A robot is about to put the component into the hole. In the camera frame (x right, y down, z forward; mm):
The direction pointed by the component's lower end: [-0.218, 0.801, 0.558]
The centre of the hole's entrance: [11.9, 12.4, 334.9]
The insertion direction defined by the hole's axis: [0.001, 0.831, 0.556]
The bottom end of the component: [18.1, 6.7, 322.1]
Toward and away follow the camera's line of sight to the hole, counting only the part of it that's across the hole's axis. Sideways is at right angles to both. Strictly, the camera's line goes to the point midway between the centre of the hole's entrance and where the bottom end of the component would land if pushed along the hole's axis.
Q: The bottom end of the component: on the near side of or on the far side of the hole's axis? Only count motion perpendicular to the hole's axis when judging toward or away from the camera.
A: near side
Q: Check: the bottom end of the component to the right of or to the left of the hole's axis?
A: right
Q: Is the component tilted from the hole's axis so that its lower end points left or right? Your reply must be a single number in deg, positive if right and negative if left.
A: -13
